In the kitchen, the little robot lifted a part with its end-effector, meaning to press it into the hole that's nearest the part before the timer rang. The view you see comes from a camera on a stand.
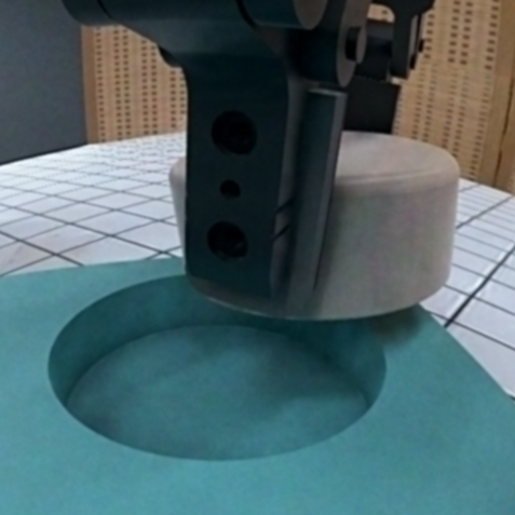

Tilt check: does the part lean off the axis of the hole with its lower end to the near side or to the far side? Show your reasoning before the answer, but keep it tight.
Lower end at (317, 254)
10 mm back along its center line: (316, 215)
If it were straight, that would be at (322, 215)
The difference has a component of 0.4 px to the near side
At about 1.16 px/mm, that's 0.4 / 1.16 = 0.3 mm
Its back end leans asin(0.3 / 10) = 2° that way, so its lower end points to the far side
Answer: far side
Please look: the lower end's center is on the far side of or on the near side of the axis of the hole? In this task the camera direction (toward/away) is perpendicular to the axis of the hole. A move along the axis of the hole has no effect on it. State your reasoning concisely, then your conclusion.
Lower end at (317, 254), hole at (217, 338)
Gap along the axis ≈ 8.8 mm
Pushed straight in, it lands at (314, 287)
Its miss has a component of 57.7 px to the far side
Scale that way ≈ 2.03 px/mm
Offset = 57.7 / 2.03 = 28.4 mm
Answer: far side
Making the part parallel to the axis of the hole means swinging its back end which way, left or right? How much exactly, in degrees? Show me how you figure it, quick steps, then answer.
Lower end at (317, 254)
10 mm back along its center line: (316, 215)
If it were straight, that would be at (322, 215)
The difference has a component of 5.9 px left
At about 4.3 px/mm, that's 5.9 / 4.3 = 1.4 mm
Its back end leans asin(1.4 / 10) = 8° that way, so its lower end points right
Answer: right, 8 degrees
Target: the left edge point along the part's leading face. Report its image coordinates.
(188, 262)
